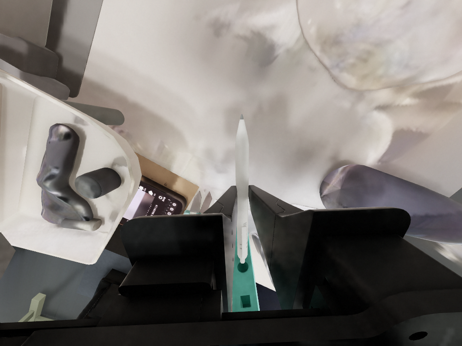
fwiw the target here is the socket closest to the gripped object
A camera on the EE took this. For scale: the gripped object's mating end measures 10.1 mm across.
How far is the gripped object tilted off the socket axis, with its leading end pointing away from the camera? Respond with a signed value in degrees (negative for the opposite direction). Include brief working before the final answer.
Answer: If it were straight, the gripped object would be seen about 39° from end-on
It's seen about 37° from end-on
Its rear end leans 39 - 37 = 2° toward the camera, so its leading end points away from the camera
Answer: +2

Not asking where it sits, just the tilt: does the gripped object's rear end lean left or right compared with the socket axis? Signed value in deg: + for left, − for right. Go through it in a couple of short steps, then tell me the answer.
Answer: Leading end at (242, 261)
50 mm back along its center line: (242, 222)
If it were straight, that would be at (232, 222)
The difference has a component of 9.0 px right
At about 1.09 px/mm, that's 9.0 / 1.09 = 8.3 mm
Its rear end leans asin(8.3 / 50) = 10° that way, so its leading end points left
Answer: -10

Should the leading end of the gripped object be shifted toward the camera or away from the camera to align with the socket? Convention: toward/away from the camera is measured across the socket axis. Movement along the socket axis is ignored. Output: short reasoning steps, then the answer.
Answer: Leading end at (242, 261), socket at (242, 266)
Gap along the axis ≈ 4.7 mm
Pushed straight in, it lands at (243, 265)
Its miss has a component of 1.6 px away from the camera
Scale that way ≈ 0.92 px/mm
Offset = 1.6 / 0.92 = 1.7 mm
Answer: toward

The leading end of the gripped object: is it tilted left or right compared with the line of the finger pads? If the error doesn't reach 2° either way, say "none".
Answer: none

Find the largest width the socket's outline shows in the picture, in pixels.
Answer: 11 px

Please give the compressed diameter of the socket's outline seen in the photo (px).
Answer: 11 px

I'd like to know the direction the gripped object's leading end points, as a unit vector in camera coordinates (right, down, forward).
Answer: [0.03, 0.94, 0.34]

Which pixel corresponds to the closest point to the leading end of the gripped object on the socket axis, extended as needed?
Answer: (242, 263)
